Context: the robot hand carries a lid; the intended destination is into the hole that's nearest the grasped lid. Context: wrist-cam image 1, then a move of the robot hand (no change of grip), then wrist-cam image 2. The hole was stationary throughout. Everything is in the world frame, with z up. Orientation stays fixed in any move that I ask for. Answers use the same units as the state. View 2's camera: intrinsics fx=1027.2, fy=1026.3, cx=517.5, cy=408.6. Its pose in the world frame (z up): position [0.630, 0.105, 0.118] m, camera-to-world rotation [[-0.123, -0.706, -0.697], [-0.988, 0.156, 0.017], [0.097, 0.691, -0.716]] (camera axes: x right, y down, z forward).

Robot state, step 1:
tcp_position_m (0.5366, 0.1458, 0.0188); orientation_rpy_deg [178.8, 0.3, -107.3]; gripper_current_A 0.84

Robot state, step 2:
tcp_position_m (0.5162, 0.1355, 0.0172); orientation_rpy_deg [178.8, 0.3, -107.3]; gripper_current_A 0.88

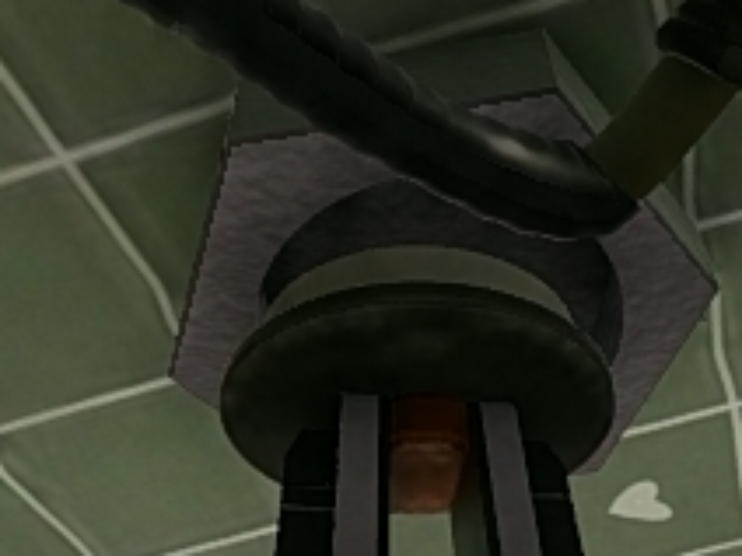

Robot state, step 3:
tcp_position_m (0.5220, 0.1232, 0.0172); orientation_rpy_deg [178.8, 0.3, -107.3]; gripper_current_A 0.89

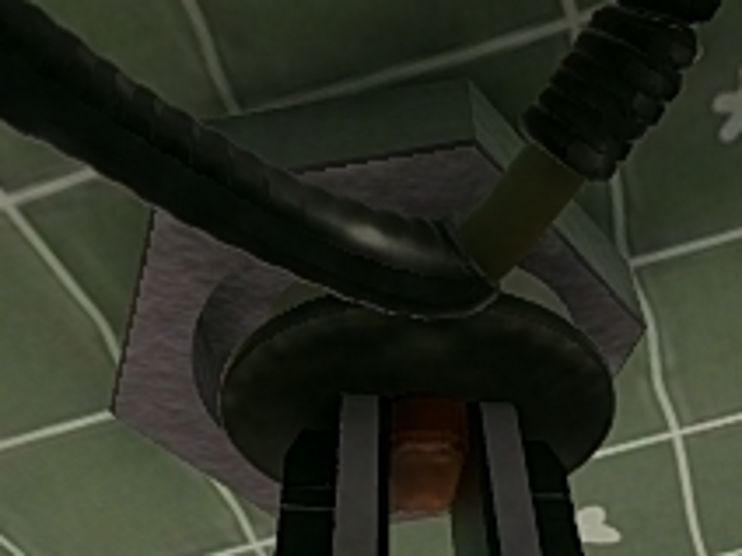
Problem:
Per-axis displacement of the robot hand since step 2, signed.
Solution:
(0.0058, -0.0123, 0.0000)
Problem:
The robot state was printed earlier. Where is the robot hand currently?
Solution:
(0.5220, 0.1232, 0.0172)
